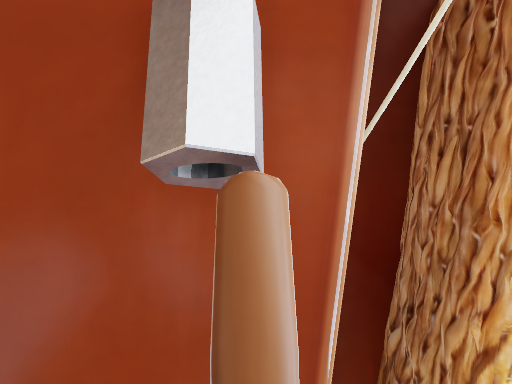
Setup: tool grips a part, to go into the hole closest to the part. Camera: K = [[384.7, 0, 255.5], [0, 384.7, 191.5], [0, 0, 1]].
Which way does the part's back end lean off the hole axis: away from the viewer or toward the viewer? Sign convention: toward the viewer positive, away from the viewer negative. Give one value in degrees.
0
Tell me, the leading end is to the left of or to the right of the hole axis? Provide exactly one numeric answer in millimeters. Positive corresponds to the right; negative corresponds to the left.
11.3
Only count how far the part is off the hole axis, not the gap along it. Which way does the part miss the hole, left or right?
right
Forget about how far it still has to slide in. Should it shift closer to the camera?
No
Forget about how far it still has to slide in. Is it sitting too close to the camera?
Yes
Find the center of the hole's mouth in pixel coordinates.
x=205, y=171
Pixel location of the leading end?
x=251, y=177
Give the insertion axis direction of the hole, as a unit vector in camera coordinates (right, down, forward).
[-0.01, -0.96, 0.29]
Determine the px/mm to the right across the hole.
3.9
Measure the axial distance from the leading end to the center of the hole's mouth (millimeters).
4.3
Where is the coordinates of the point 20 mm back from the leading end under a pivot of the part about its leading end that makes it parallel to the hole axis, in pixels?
x=252, y=263
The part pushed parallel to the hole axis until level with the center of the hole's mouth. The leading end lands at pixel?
x=251, y=160
